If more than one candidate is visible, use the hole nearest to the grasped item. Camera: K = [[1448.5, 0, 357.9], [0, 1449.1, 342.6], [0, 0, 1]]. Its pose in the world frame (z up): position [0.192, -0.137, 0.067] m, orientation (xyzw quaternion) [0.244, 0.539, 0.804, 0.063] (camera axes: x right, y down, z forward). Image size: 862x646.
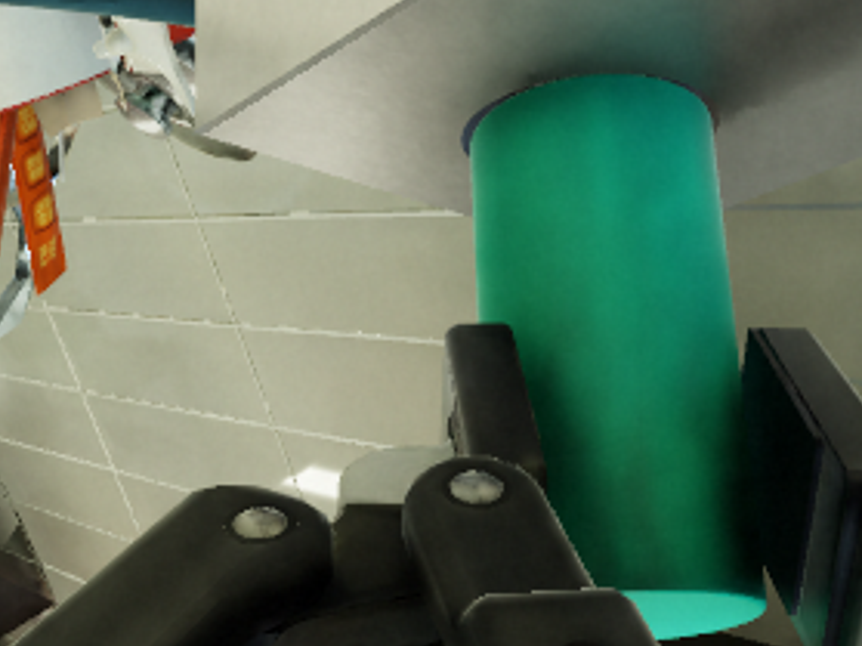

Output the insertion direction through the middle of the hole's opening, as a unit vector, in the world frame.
[0.00, 0.63, -0.78]

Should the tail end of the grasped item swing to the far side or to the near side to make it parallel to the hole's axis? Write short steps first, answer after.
If it were straight, the grasped item would be seen about 65° from end-on
It's seen about 61° from end-on
Its tail end leans 65 - 61 = 4° to the near side, so its leading end points to the far side
=> Far side

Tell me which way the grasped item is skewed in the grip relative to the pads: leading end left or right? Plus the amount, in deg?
2 degrees left

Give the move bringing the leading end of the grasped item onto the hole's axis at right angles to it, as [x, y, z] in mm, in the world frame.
[0.7, 1.7, 1.4]

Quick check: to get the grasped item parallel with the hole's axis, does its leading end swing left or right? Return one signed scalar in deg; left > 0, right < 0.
-1

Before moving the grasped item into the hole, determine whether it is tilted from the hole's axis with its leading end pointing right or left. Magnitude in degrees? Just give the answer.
1 degree left

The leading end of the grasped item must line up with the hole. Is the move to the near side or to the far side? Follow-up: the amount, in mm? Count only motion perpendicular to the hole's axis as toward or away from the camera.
2.3 mm to the far side

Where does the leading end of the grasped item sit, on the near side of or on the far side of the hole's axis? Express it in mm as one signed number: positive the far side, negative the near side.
-2.3
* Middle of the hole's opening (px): (589, 133)
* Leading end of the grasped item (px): (588, 134)
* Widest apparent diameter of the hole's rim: 259 px
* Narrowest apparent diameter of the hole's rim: 108 px
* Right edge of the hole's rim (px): (720, 120)
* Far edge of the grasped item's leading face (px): (593, 189)
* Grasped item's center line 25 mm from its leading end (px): (605, 317)
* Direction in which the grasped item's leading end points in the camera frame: [-0.02, -0.93, 0.37]
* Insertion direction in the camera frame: [-0.02, -0.96, 0.29]
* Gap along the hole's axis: 1.3 mm
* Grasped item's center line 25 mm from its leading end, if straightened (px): (603, 323)
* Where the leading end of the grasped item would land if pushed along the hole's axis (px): (588, 125)
